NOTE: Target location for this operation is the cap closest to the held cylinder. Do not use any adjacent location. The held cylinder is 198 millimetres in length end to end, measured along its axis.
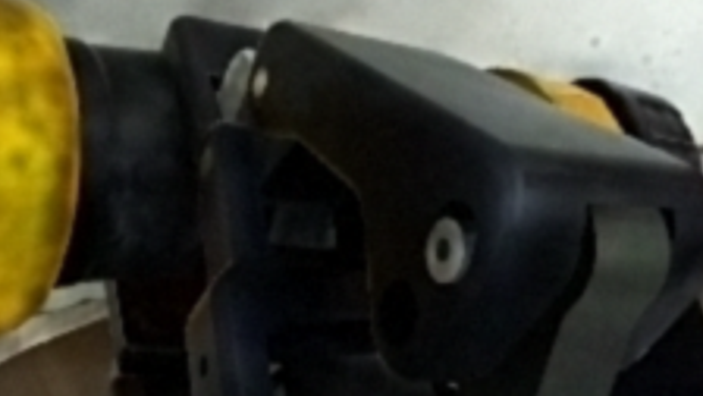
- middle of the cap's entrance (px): (576, 170)
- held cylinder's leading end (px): (558, 167)
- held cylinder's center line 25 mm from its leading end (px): (493, 167)
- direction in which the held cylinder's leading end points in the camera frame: [0.75, 0.06, 0.65]
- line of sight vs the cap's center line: 51 degrees
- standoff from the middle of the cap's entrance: 8 mm
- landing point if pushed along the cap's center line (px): (582, 170)
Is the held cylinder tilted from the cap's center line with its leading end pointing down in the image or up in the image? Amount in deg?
up, 4 degrees
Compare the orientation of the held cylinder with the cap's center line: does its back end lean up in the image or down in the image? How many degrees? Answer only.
down, 4 degrees
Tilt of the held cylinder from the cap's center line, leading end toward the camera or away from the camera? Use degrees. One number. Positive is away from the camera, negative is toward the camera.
12
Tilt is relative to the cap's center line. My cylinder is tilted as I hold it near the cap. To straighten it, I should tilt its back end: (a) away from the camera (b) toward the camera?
a
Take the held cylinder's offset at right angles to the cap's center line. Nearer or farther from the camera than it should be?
nearer
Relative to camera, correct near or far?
Far
